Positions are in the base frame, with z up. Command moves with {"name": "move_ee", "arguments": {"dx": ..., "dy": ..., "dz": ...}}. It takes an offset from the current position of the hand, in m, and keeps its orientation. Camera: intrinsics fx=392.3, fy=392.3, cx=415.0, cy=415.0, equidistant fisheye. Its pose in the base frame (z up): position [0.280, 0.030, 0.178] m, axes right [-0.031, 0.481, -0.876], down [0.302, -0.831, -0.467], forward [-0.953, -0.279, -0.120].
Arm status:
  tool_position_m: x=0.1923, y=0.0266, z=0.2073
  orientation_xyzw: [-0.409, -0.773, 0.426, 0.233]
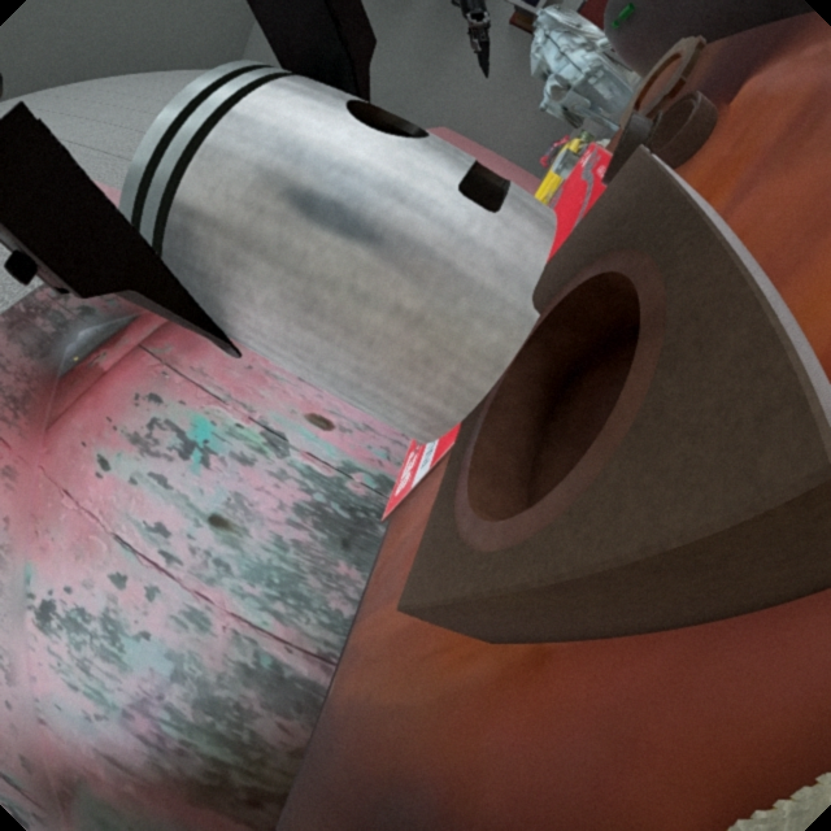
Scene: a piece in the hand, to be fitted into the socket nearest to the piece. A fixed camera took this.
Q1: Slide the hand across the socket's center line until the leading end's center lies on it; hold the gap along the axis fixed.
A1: {"name": "move_ee", "arguments": {"dx": 0.0077, "dy": -0.0051, "dz": 0.0000}}
